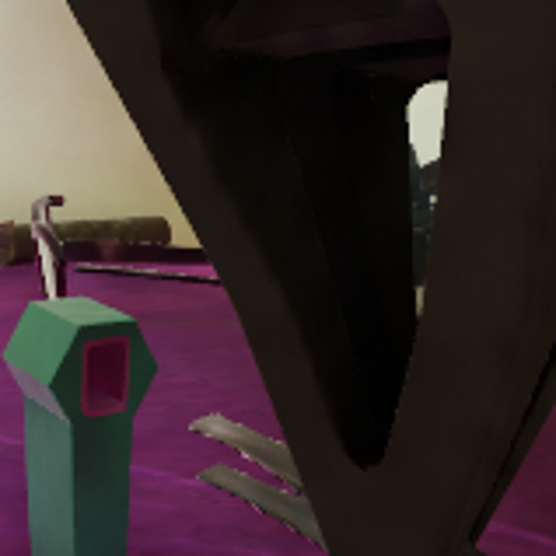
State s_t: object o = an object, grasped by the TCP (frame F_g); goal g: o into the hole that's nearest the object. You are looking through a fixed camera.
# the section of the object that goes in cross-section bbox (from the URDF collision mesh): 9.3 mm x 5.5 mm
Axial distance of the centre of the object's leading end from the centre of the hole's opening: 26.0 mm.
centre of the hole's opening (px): (105, 376)
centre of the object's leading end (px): (203, 445)
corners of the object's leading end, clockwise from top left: (186, 423), (213, 411), (218, 465), (193, 477)
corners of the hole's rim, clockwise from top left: (87, 346), (126, 341), (123, 405), (85, 412)
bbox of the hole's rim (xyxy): [85, 341, 126, 412]
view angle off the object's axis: 44 degrees
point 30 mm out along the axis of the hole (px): (212, 436)
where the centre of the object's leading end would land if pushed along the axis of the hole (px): (113, 393)
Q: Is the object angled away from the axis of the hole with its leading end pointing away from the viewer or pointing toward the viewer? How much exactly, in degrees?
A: toward, 1 degree
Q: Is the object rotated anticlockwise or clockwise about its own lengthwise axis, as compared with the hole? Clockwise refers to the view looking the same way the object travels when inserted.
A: anticlockwise
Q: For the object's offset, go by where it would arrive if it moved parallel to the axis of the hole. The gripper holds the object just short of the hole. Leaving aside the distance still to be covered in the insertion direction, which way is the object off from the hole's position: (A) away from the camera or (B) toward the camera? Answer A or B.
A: A
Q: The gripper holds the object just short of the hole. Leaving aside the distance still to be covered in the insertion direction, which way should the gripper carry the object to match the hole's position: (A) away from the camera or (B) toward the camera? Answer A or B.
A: B
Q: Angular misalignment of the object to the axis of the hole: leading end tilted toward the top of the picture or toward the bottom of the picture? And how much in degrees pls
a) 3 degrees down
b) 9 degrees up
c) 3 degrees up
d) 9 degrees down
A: a
